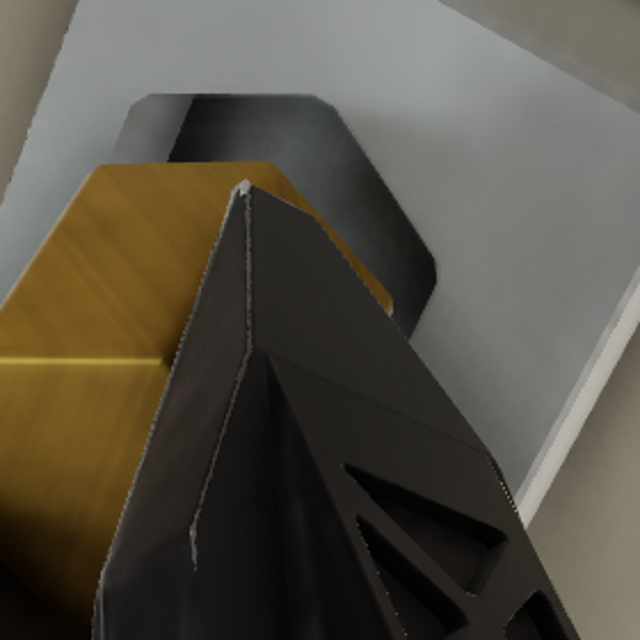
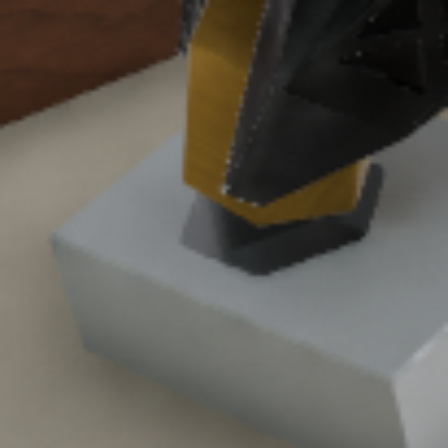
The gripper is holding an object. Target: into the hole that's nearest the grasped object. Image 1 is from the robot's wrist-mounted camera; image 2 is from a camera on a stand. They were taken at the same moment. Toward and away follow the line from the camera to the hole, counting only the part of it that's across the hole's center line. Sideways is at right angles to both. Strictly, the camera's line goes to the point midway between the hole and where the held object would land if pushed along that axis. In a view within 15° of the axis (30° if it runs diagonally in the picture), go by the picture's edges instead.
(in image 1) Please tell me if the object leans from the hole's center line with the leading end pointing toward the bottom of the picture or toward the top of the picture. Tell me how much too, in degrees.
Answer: up, 14 deg

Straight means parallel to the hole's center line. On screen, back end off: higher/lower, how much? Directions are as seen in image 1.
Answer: Lower, 14°
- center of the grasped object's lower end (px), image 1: (221, 294)
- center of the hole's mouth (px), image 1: (250, 264)
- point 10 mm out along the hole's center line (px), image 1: (183, 319)
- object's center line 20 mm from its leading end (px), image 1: (107, 501)
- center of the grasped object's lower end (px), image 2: (277, 172)
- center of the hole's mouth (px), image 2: (283, 205)
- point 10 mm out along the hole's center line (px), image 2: (265, 137)
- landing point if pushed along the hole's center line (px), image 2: (285, 205)
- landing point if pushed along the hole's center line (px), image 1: (253, 268)
